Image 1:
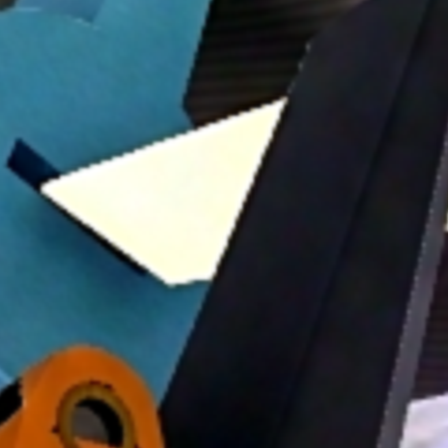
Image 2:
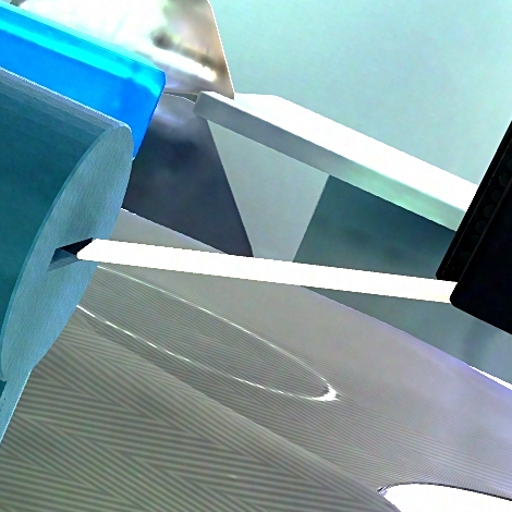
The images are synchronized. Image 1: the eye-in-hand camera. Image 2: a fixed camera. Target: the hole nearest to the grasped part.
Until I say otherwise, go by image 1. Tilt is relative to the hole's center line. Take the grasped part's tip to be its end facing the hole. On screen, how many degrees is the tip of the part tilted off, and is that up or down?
3°, up
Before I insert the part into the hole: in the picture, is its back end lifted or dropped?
Dropped
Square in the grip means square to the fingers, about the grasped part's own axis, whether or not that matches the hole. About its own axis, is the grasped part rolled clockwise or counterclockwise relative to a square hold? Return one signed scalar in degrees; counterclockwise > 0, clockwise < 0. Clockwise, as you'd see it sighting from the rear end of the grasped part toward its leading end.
-1
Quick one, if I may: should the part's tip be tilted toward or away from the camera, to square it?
Toward
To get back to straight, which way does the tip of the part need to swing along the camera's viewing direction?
Toward the camera
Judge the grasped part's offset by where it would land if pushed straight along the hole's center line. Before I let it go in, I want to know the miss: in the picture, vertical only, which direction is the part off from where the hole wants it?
Down
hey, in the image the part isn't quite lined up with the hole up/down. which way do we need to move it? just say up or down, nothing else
up
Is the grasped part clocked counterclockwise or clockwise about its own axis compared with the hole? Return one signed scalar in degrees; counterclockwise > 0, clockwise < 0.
-1
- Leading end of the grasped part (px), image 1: [108, 235]
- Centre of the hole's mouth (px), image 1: [81, 209]
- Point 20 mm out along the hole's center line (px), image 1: [172, 169]
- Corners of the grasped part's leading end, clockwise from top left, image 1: [45, 182], [173, 277], [169, 285], [40, 191]
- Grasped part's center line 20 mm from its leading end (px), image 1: [172, 217]
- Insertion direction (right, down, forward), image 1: [-0.68, 0.26, 0.68]
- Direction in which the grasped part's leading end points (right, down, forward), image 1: [-0.48, 0.10, 0.87]
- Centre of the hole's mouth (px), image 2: [70, 254]
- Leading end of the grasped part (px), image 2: [86, 248]
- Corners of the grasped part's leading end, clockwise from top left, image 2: [77, 251], [94, 238], [93, 245], [76, 258]
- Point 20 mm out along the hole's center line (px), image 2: [150, 290]
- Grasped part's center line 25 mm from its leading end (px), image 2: [198, 261]
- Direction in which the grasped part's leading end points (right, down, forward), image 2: [-0.99, -0.12, -0.07]
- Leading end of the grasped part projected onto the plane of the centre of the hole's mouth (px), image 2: [71, 241]
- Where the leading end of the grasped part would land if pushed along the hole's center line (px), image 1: [92, 241]
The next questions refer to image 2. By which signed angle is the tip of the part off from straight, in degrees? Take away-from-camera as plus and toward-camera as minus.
-4°
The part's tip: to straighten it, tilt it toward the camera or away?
Away, by 4°.
